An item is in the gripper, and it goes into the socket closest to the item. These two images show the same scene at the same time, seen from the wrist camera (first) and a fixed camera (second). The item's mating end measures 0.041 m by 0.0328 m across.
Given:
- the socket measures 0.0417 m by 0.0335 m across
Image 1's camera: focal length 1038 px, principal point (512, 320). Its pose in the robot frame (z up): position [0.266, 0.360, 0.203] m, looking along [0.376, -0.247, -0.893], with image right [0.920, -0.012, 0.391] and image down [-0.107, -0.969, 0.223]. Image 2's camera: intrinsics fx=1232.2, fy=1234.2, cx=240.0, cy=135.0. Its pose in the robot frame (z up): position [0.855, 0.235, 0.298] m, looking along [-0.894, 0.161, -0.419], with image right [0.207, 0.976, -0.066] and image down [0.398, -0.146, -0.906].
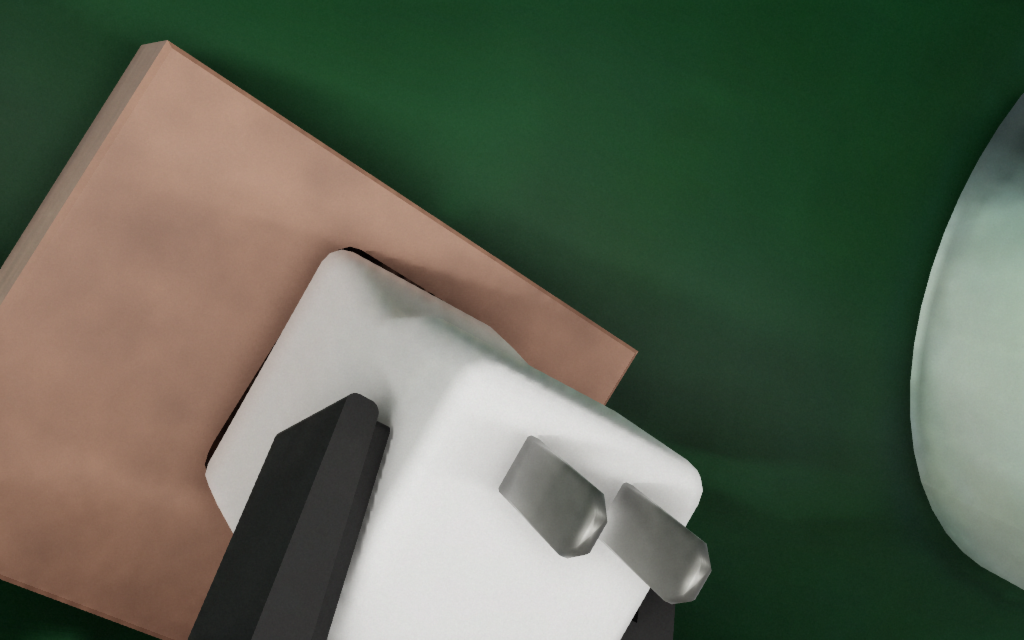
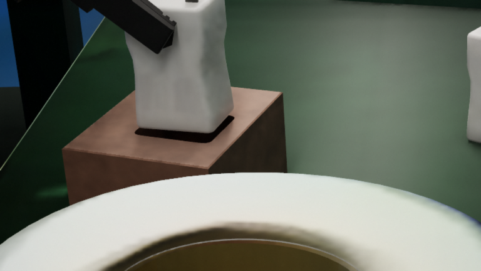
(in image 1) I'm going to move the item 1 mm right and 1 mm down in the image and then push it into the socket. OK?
Not yet. Twist the item 3° clockwise, as seen from its tail end. Then make that move, and guide it straight in.

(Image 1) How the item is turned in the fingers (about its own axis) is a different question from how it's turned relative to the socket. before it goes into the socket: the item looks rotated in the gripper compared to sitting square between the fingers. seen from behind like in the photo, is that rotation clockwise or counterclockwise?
counterclockwise

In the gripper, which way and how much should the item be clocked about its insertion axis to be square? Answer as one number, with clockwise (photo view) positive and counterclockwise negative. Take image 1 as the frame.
2°
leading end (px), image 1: (355, 402)
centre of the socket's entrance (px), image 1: (359, 403)
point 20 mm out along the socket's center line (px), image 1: (395, 445)
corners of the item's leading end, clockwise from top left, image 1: (330, 240), (501, 333), (377, 550), (196, 478)
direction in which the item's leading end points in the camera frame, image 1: [-0.38, -0.24, 0.90]
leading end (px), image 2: (186, 118)
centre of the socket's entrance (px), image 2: (184, 125)
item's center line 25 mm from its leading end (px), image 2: (181, 71)
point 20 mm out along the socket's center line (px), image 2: (181, 87)
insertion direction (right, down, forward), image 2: [0.07, 0.91, 0.42]
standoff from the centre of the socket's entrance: 3 mm
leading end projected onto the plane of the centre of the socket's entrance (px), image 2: (186, 123)
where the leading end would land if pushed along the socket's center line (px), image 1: (350, 397)
